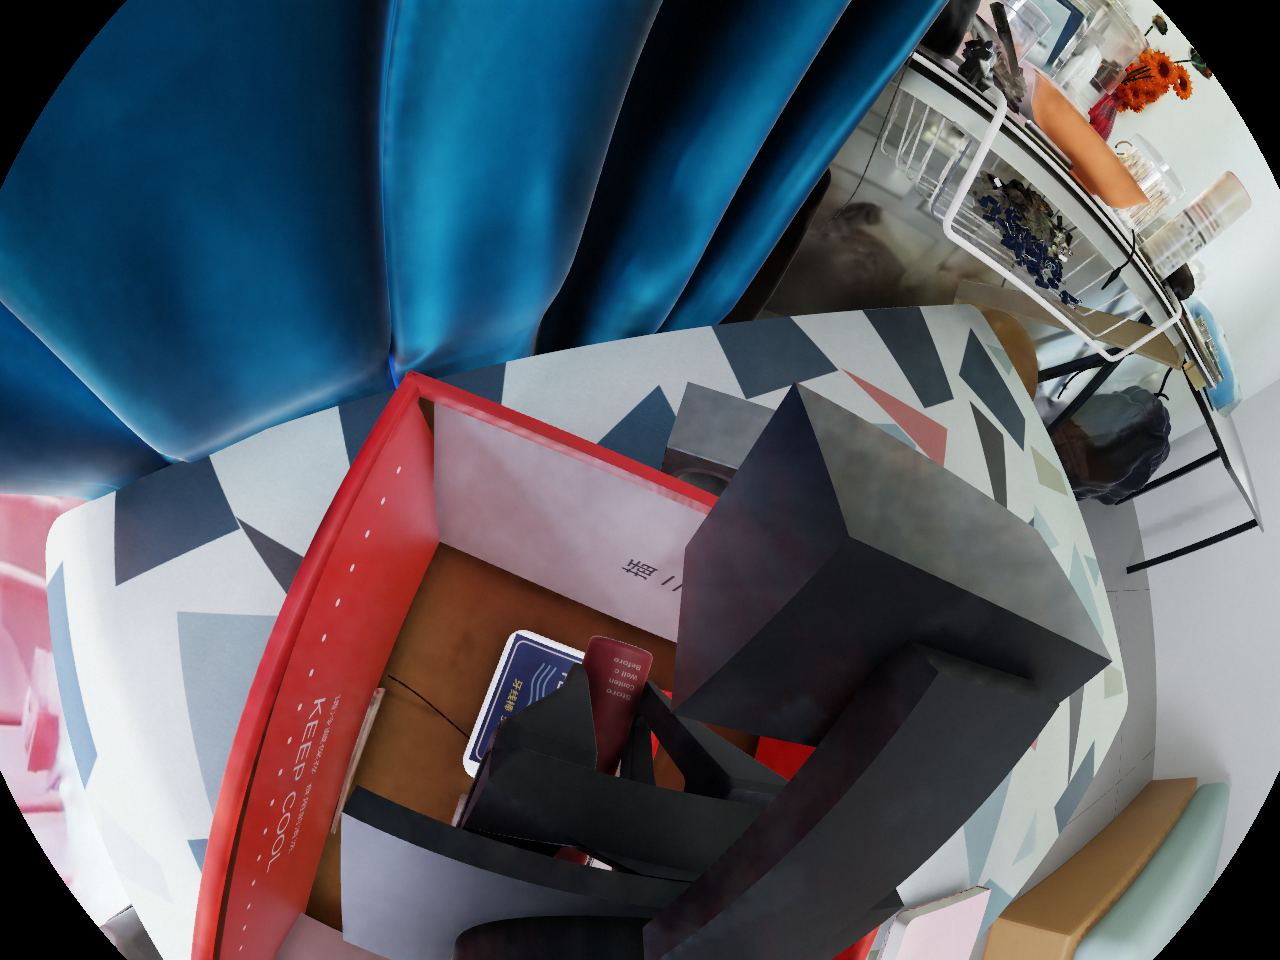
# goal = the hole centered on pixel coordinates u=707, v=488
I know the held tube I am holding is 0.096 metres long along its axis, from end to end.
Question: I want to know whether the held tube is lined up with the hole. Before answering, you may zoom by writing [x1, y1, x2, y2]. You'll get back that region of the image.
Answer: [440, 280, 890, 730]
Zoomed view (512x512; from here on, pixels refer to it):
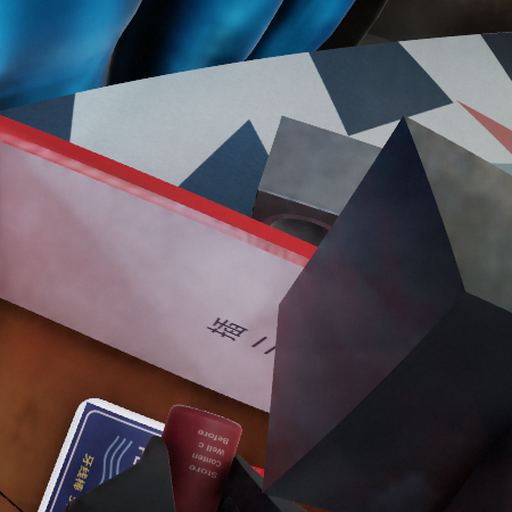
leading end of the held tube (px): [208, 414]
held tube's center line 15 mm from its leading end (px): [192, 461]
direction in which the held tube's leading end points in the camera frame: [0.30, -0.86, 0.41]
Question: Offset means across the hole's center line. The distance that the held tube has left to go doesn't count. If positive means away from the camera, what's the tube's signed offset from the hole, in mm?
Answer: -19.6 mm
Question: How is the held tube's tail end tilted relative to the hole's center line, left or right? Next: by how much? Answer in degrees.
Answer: 0°
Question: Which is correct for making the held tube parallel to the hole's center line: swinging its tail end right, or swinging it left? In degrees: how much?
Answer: 0°
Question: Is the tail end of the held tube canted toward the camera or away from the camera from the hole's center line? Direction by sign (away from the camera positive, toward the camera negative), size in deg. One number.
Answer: 1
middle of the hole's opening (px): [304, 237]
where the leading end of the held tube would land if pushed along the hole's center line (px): [275, 202]
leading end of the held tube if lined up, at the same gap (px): [247, 432]
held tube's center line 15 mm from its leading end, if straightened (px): [192, 461]
